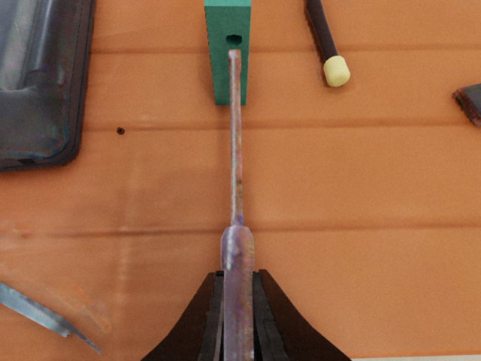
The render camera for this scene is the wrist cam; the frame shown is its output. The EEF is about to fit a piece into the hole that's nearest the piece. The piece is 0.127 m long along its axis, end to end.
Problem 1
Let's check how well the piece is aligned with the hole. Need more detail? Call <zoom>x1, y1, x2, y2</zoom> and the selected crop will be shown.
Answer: <zoom>190, 0, 300, 110</zoom>
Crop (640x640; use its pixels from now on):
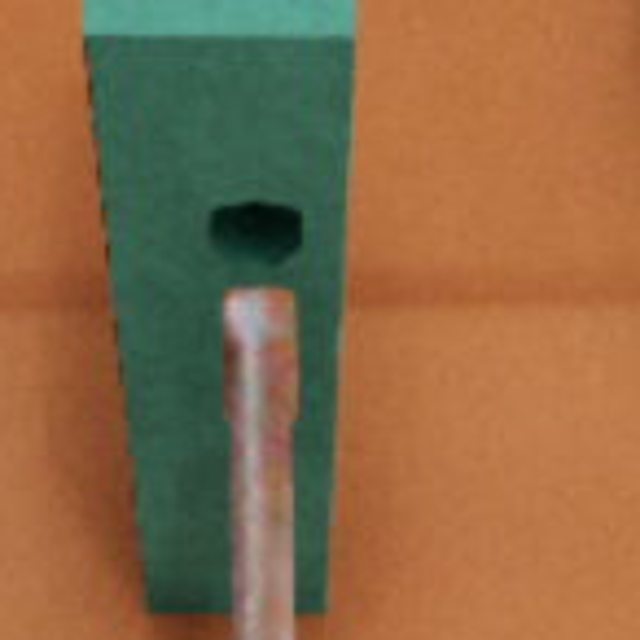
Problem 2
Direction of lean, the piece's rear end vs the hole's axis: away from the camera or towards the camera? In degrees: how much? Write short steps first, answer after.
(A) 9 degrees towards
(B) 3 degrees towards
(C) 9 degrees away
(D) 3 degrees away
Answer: If it were straight, the piece would be seen about 42° from end-on
It's seen about 51° from end-on
Its rear end leans 51 - 42 = 9° away from the camera, so its leading end points towards the camera
Answer: C
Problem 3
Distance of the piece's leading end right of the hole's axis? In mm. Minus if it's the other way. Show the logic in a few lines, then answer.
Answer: Leading end at (258, 296), hole at (255, 237)
Gap along the axis ≈ 7.6 mm
Pushed straight in, it lands at (258, 219)
Its miss has a component of 2.9 px right
Scale that way ≈ 13.51 px/mm
Offset = 2.9 / 13.51 = 0.2 mm
Answer: 0.2
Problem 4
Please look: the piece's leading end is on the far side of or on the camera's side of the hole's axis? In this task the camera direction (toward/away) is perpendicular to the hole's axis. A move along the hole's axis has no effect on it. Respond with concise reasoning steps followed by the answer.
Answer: Leading end at (258, 296), hole at (255, 237)
Gap along the axis ≈ 7.6 mm
Pushed straight in, it lands at (258, 219)
Its miss has a component of 17.8 px towards the camera
Scale that way ≈ 11.58 px/mm
Offset = 17.8 / 11.58 = 1.5 mm
Answer: Camera's side
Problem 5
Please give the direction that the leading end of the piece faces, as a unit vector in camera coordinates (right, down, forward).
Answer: [-0.02, -0.97, 0.24]
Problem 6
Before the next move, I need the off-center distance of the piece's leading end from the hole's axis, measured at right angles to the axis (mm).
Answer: 1.6 mm
